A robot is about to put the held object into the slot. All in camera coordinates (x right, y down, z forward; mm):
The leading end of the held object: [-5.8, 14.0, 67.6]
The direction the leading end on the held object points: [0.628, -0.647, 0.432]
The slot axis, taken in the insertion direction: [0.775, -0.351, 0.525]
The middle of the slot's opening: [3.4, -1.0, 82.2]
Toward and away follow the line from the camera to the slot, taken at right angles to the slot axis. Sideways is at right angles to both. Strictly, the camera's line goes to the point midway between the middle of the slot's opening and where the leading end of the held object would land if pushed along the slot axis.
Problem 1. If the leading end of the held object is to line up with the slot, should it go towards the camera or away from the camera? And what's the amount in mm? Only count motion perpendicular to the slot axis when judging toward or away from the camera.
3.9 mm away
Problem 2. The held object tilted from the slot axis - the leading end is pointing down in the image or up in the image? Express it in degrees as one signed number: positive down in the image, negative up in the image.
-19
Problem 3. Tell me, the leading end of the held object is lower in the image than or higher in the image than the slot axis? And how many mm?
10.3 mm lower
